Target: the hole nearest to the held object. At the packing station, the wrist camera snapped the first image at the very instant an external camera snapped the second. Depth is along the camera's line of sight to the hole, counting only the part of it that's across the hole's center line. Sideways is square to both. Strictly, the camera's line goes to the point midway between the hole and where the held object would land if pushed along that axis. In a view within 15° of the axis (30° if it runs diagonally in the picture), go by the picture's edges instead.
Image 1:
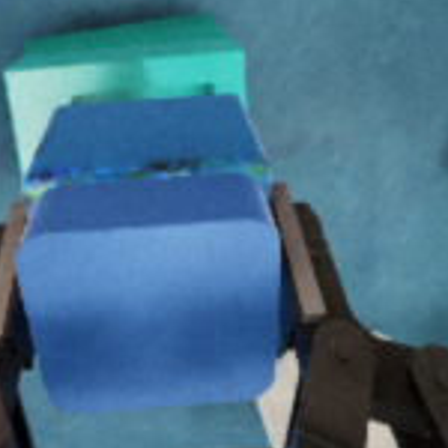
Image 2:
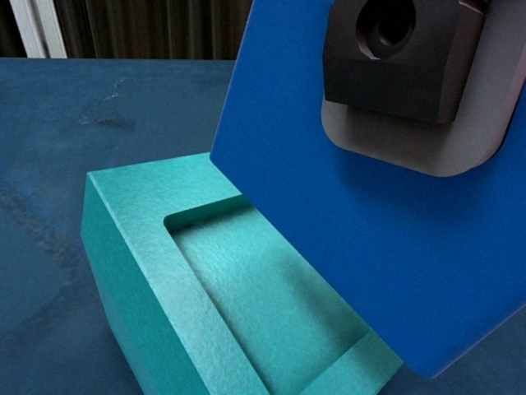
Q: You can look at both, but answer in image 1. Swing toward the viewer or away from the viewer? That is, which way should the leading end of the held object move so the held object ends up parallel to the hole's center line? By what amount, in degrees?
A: away, 8°
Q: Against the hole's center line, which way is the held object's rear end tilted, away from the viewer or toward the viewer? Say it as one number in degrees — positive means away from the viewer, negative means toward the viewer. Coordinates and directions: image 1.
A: 8
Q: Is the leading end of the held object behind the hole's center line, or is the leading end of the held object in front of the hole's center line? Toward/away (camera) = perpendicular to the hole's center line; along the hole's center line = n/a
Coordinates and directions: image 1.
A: in front
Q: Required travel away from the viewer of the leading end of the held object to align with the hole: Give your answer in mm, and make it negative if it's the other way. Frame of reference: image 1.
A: 9
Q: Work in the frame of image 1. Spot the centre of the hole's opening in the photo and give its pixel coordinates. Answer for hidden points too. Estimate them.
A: (149, 157)
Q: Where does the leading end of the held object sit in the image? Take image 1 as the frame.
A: (153, 178)
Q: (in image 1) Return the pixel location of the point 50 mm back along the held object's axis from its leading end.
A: (154, 290)
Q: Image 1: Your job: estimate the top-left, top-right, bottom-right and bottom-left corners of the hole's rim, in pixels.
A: (69, 95), (216, 81), (224, 213), (87, 227)
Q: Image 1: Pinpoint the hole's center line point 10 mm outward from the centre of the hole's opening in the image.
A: (150, 166)
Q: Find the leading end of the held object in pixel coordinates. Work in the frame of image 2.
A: (373, 210)
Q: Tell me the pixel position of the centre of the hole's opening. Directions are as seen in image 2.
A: (288, 263)
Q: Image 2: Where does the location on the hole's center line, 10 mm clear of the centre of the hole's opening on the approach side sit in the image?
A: (302, 246)
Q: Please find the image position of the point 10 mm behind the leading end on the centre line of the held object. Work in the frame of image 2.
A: (393, 179)
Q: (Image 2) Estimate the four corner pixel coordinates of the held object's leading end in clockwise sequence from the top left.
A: (203, 154), (350, 134), (522, 258), (427, 388)
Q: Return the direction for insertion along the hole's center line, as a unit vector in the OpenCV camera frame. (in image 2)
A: [-0.39, 0.66, 0.64]
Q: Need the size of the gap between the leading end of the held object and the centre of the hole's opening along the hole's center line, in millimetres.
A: 40 mm
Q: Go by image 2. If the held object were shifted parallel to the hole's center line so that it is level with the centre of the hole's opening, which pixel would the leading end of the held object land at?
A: (301, 287)
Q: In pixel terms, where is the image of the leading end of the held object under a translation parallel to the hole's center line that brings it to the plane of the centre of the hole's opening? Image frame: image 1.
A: (151, 137)
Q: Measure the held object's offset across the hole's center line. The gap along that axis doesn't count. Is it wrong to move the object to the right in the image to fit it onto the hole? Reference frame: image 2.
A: Yes
